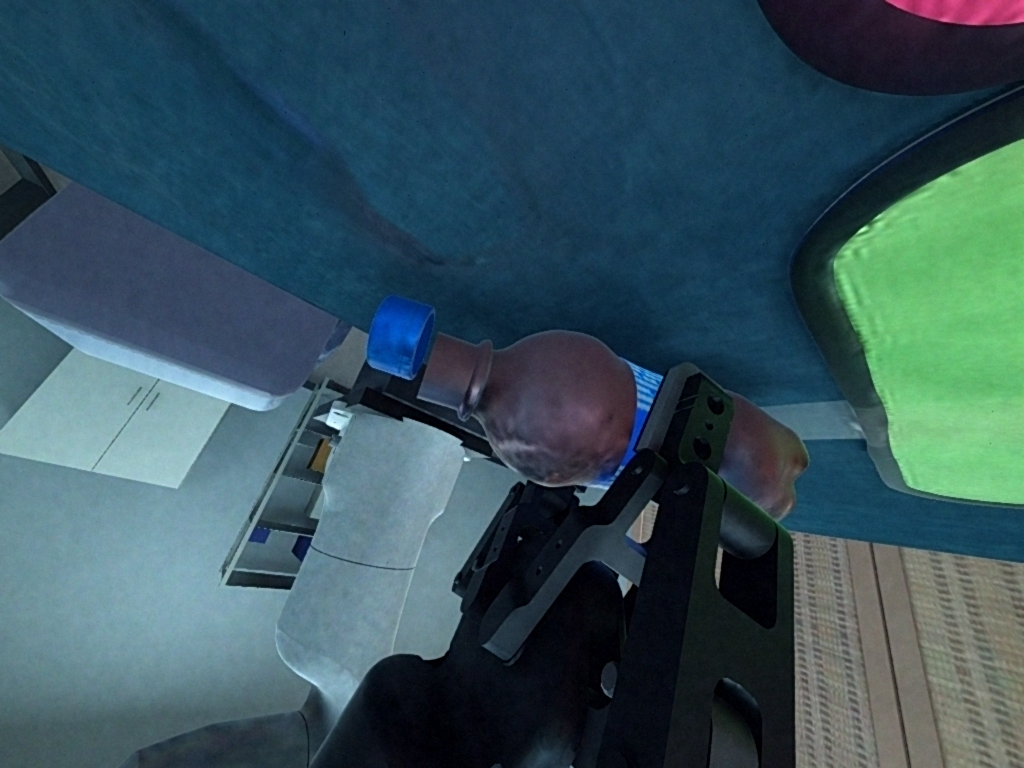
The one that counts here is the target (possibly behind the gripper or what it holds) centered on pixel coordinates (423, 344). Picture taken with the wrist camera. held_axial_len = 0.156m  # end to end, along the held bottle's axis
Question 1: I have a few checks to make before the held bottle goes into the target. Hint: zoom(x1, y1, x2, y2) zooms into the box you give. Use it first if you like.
zoom(360, 120, 760, 520)
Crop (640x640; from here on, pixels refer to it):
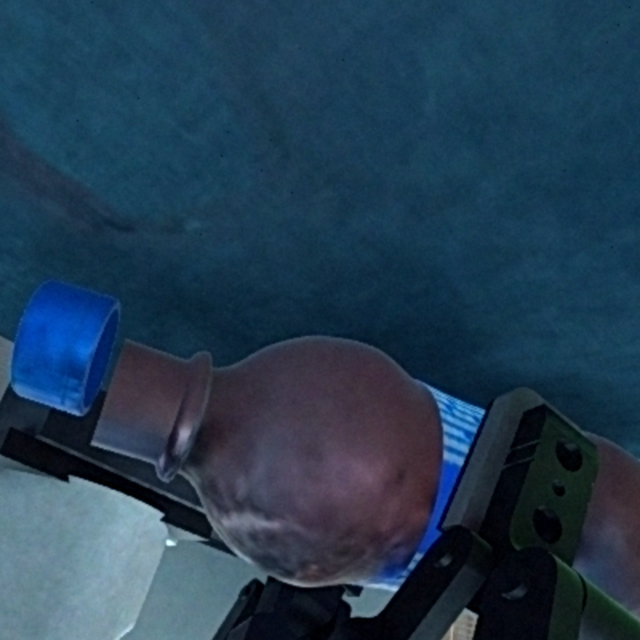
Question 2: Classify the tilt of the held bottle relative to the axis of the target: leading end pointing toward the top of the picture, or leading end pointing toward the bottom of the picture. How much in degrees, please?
0°
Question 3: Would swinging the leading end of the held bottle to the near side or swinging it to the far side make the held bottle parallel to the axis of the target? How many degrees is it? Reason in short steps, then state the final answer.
Leading end at (106, 390)
50 mm back along its center line: (304, 456)
If it were straight, that would be at (309, 457)
The difference has a component of 5.1 px to the far side
At about 1.12 px/mm, that's 5.1 / 1.12 = 4.6 mm
Its back end leans asin(4.6 / 50) = 5° that way, so its leading end points to the near side
Answer: 5° to the far side
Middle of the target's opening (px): (101, 358)
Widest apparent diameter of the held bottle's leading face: 111 px
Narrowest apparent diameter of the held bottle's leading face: 4 px
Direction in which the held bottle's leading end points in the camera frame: [-0.92, -0.31, -0.23]
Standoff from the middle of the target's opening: 4.8 mm
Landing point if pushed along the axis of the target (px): (85, 384)
